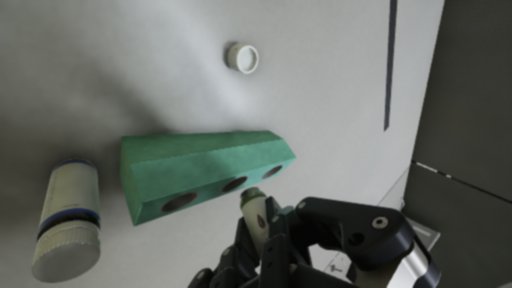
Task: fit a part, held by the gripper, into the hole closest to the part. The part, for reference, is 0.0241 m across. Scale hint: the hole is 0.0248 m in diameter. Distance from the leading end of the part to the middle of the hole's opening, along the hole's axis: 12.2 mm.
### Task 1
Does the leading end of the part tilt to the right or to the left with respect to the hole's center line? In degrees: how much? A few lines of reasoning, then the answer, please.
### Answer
Leading end at [249, 193]
30 mm back along its center line: [263, 225]
If it were straight, that would be at [267, 226]
The difference has a component of 3.1 px to the left
At about 1.28 px/mm, that's 3.1 / 1.28 = 2.4 mm
Its back end leans asin(2.4 / 30) = 5° that way, so its leading end points to the right
So: 5° right
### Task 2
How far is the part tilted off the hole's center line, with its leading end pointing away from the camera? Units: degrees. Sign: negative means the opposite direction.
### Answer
+19
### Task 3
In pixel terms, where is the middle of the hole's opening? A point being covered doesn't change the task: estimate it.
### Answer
[234, 184]
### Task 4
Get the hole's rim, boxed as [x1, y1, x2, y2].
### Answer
[221, 176, 247, 192]
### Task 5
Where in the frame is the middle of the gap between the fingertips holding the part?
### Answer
[262, 216]
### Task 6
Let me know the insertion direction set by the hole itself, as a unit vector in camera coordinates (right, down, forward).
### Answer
[-0.49, -0.78, 0.37]
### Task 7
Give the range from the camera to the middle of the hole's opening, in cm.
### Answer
18.1 cm
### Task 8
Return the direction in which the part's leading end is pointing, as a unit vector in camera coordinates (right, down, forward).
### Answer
[-0.38, -0.65, 0.66]
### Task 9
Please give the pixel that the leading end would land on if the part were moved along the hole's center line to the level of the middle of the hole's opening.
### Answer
[243, 181]
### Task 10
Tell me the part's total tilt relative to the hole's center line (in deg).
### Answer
19
